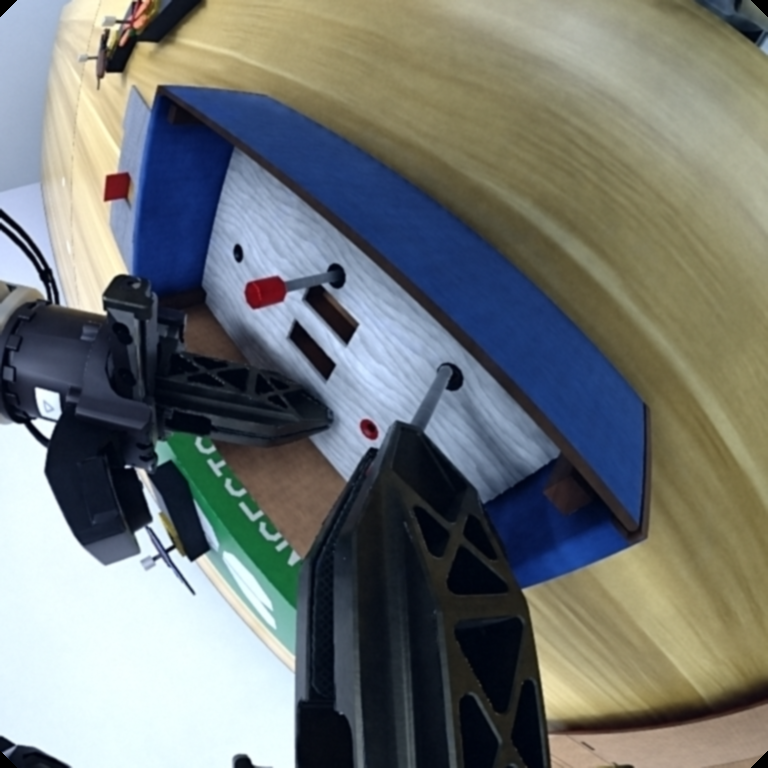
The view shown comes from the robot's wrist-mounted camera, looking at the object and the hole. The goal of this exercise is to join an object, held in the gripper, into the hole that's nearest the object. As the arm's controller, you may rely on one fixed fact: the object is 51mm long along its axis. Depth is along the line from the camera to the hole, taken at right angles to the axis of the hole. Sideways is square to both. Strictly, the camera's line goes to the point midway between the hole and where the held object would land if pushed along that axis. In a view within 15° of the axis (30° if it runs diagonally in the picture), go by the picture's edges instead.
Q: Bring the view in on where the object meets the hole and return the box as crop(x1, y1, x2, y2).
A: crop(360, 310, 500, 450)
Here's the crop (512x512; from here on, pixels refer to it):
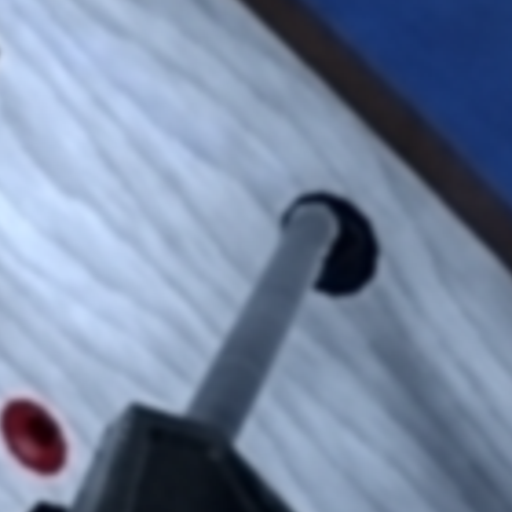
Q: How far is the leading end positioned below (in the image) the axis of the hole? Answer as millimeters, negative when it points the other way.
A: -2.8
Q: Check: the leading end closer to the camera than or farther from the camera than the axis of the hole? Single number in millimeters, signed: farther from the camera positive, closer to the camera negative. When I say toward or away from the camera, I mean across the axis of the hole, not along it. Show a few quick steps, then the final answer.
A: Leading end at (320, 210), hole at (328, 244)
Gap along the axis ≈ 6.5 mm
Pushed straight in, it lands at (354, 187)
Its miss has a component of 54.9 px closer to the camera
Scale that way ≈ 9.31 px/mm
Offset = 54.9 / 9.31 = 5.9 mm
=> -5.9
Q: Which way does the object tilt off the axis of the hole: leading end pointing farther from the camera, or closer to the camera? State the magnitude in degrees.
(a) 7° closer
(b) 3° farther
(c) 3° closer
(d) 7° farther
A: d
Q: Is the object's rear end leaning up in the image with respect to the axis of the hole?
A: no
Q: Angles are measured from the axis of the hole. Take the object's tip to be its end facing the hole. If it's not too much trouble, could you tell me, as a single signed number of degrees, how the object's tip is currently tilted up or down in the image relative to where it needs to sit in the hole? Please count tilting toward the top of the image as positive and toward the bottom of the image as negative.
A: +14°
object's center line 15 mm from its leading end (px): (275, 301)
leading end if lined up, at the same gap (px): (294, 270)
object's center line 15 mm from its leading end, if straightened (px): (228, 275)
